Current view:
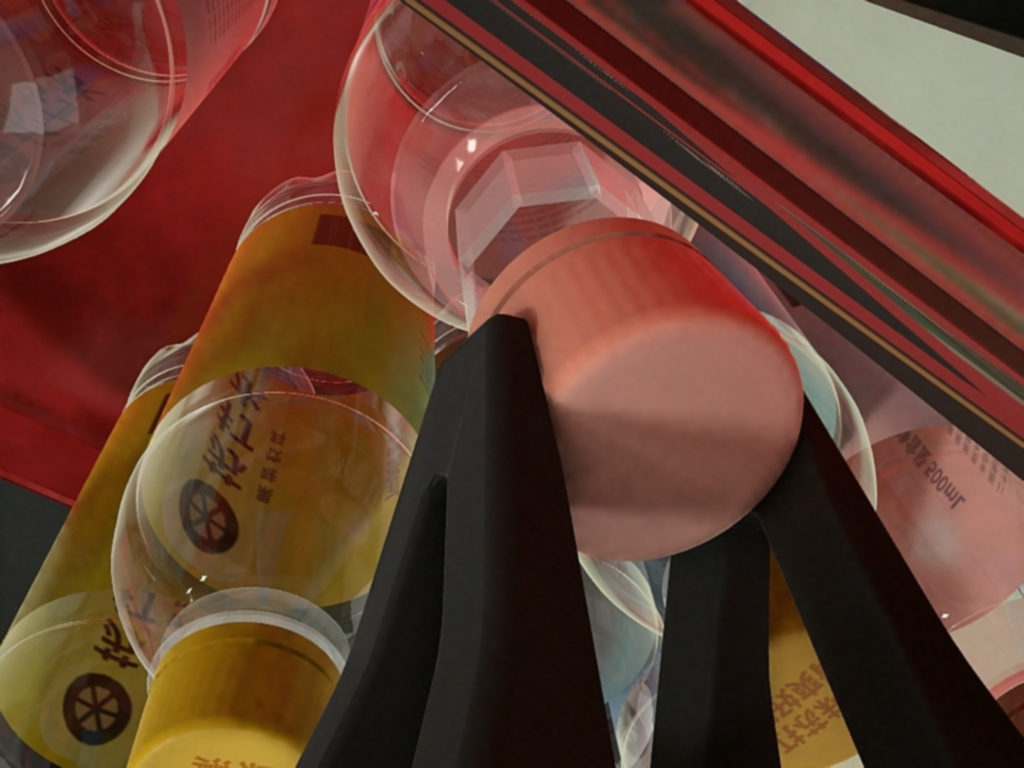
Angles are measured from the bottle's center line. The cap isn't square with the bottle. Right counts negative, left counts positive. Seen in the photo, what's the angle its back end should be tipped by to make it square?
10.6°
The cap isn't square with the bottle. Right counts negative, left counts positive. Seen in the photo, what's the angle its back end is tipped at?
-10.6°
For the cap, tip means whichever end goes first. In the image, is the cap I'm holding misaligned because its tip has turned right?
No
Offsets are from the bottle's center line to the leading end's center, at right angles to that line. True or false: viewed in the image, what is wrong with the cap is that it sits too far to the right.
True
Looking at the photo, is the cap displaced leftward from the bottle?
No
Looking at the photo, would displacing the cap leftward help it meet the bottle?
Yes
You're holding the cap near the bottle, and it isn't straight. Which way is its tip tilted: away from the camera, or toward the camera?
toward
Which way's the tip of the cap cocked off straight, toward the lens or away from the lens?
Toward
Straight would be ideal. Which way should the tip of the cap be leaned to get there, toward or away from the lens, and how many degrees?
Away from the lens, 7.6°
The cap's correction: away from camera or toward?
Toward the camera.
